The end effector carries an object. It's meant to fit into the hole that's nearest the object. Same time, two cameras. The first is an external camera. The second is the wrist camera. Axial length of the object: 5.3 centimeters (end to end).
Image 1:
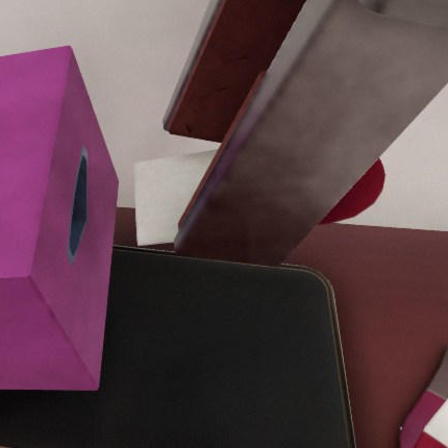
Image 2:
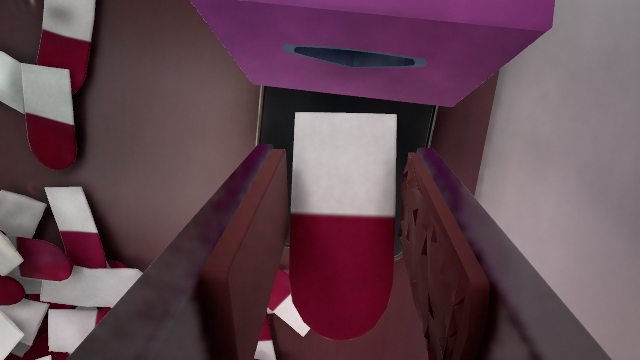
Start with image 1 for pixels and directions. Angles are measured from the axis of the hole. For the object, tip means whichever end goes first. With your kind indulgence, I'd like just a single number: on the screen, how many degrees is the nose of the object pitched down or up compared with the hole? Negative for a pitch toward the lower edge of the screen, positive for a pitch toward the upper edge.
-3.2°

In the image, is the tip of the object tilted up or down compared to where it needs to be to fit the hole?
down

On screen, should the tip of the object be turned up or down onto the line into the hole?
up

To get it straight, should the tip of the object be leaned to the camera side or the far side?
Lean it 5.0° to the far side.
